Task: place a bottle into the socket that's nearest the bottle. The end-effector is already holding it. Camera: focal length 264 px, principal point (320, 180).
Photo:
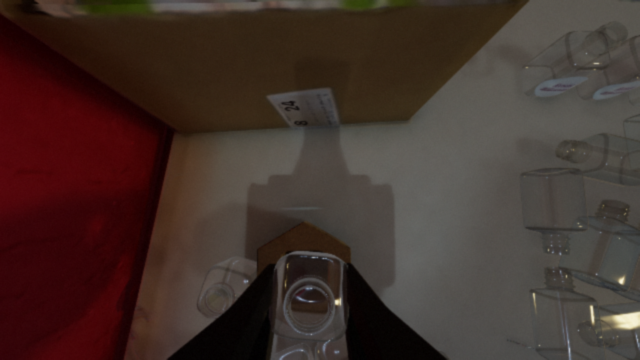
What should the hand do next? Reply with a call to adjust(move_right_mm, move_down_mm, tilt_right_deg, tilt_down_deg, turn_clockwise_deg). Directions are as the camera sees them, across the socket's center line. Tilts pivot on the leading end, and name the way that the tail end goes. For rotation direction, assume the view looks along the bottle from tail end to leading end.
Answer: adjust(-5.0, 2.1, -1, 5, -6)
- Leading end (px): (311, 281)
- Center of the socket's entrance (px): (303, 276)
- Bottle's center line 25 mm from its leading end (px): (310, 289)
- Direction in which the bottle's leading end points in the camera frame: [-0.02, 0.23, 0.97]
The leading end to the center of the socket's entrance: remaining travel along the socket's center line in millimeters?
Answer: Can't tell exactly when looking along the axis: probably 14 to 32 mm. A side view would help.
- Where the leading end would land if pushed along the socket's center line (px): (312, 273)
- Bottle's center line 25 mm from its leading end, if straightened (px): (310, 294)
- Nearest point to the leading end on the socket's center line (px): (301, 285)
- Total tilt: 5 degrees
